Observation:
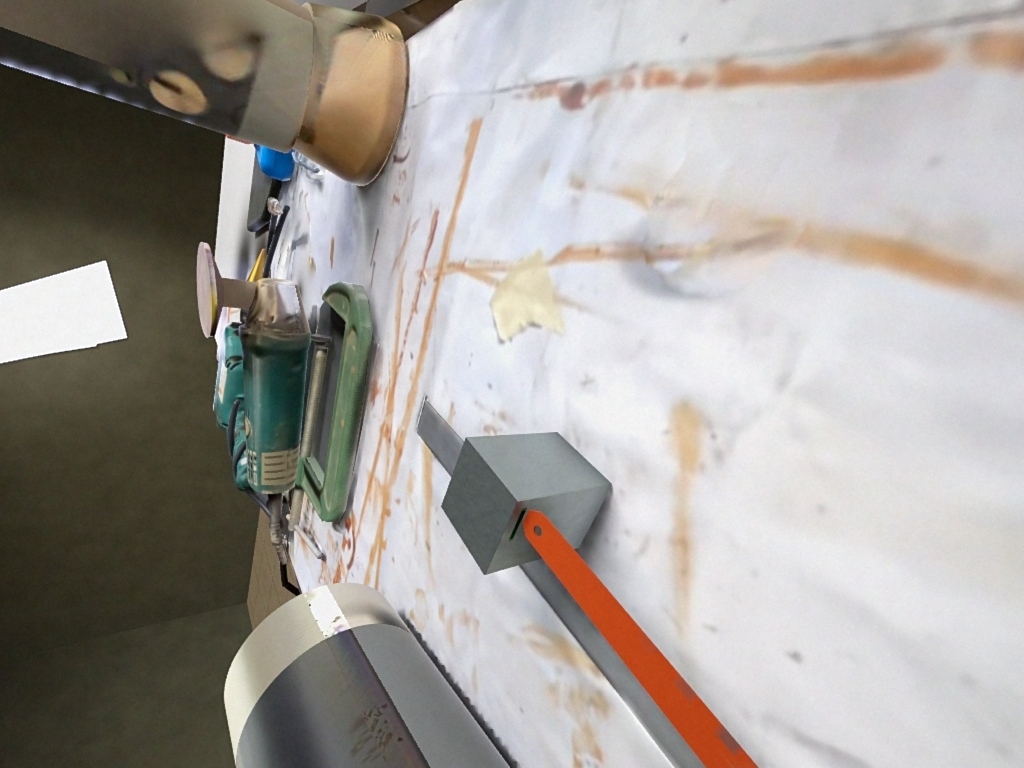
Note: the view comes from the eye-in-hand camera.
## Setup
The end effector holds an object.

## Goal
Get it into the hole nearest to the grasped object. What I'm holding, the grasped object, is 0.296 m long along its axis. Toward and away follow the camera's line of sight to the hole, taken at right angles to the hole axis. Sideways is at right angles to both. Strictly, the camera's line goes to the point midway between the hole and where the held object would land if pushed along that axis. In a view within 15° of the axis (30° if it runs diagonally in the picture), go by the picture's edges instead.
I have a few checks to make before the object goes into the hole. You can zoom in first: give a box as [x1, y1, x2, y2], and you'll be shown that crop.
[470, 470, 680, 680]
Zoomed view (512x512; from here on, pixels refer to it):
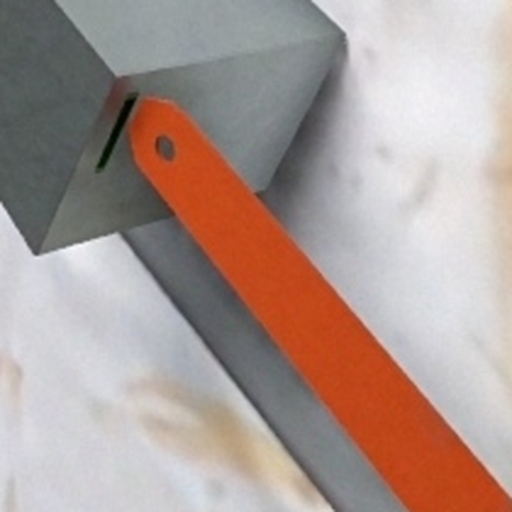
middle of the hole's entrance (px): (115, 133)
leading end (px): (137, 112)
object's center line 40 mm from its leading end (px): (328, 348)
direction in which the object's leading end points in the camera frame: [-0.57, -0.55, 0.61]
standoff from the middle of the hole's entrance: 1.6 mm
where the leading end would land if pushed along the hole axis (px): (131, 104)
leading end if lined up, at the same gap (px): (121, 141)
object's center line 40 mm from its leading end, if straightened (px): (322, 343)
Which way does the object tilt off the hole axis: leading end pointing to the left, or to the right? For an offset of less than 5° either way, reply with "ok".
ok
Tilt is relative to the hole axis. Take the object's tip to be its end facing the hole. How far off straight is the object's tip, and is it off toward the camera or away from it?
5°, toward the camera
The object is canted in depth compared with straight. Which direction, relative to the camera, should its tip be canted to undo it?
Away from the camera
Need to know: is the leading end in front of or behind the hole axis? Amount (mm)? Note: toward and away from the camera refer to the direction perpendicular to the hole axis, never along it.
in front, 3.3 mm
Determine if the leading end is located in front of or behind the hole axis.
in front
